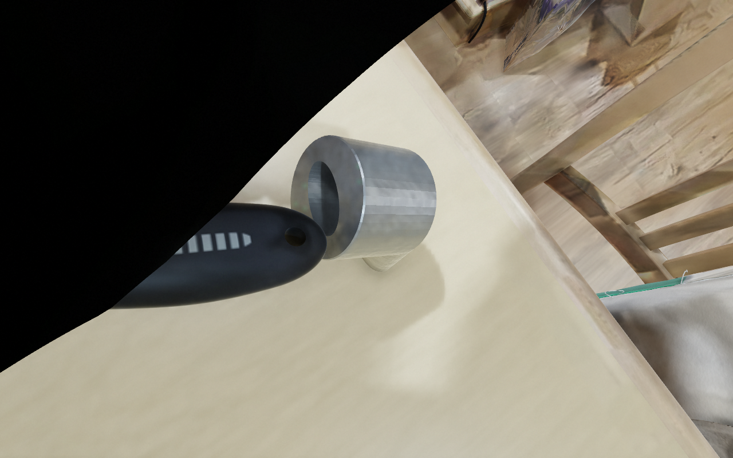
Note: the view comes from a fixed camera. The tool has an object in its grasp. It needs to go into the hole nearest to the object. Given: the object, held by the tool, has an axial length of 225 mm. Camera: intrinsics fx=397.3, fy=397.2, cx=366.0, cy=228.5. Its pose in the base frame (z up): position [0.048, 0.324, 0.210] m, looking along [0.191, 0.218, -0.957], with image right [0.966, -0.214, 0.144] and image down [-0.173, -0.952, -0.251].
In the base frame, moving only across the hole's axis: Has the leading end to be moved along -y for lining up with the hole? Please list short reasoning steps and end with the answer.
Move toward the bottom of the picture ≈ -14.8 mm, along [-0.17, -0.94, -0.28]
Move to the far side ≈ 5.3 mm, along [-0.50, 0.33, -0.80]
y: -14.8 × -0.94 + 5.3 × 0.33 = 15.7 mm
=> no
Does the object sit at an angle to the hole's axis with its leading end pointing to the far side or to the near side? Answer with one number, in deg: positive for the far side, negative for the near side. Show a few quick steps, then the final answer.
If it were straight, the object would be seen about 54° from end-on
It's seen about 63° from end-on
Its back end leans 63 - 54 = 9° to the far side, so its leading end points to the near side
=> -9
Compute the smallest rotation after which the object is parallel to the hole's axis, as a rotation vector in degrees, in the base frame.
[0, 9, -1]
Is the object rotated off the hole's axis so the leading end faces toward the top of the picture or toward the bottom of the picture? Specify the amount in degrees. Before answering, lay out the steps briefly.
Leading end at (325, 239)
30 mm back along its center line: (239, 248)
If it were straight, that would be at (244, 242)
The difference has a component of 6.3 px toward the bottom of the picture
At about 3.28 px/mm, that's 6.3 / 3.28 = 1.9 mm
Its back end leans asin(1.9 / 30) = 4° that way, so its leading end points toward the top of the picture
=> up, 4 degrees
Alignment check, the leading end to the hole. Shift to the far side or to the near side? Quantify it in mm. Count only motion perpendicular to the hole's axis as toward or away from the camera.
far side, 5.3 mm
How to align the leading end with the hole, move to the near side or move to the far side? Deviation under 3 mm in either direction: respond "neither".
far side
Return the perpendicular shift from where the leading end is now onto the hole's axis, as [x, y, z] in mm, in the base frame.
[-0.1, 15.7, -0.1]
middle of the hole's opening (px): (322, 198)
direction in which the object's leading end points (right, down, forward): [0.83, -0.07, 0.55]
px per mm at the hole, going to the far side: 1.6
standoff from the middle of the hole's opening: 2.6 mm
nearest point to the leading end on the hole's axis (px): (316, 197)
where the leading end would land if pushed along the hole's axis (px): (331, 239)
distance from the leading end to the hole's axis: 15.7 mm
